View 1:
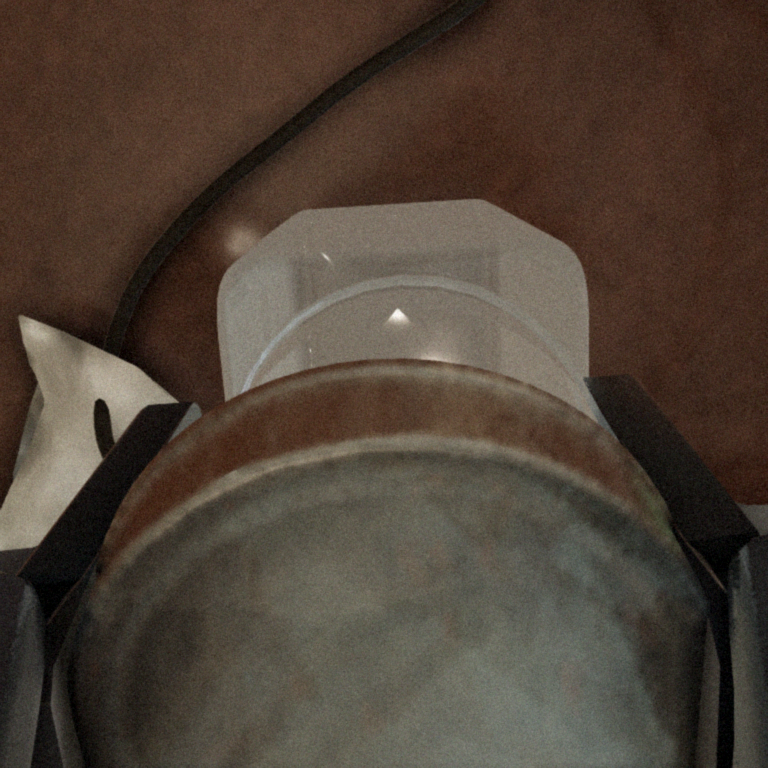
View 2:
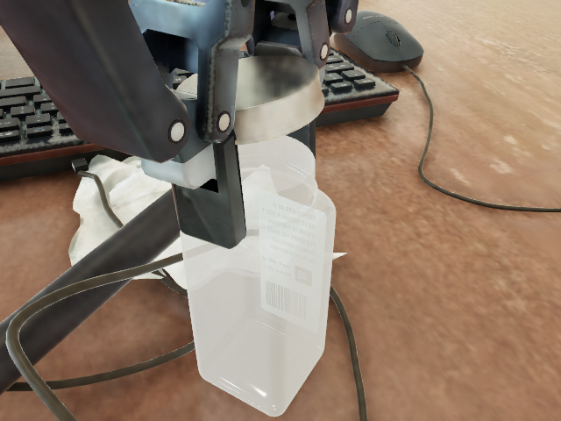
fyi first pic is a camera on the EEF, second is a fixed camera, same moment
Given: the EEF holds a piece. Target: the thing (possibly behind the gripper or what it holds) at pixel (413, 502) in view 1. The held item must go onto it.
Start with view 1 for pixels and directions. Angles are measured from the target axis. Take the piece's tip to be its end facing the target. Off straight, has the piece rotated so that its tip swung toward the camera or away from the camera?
Toward the camera
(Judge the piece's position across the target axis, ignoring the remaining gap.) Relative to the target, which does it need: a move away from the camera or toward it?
toward
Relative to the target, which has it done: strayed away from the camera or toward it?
away
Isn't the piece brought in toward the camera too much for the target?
No
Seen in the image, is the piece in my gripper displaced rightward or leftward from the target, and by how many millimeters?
Leftward, 2 mm
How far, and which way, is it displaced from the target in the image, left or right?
2 mm left
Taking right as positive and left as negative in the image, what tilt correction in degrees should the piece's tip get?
2°
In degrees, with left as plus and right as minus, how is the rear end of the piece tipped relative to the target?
-2°
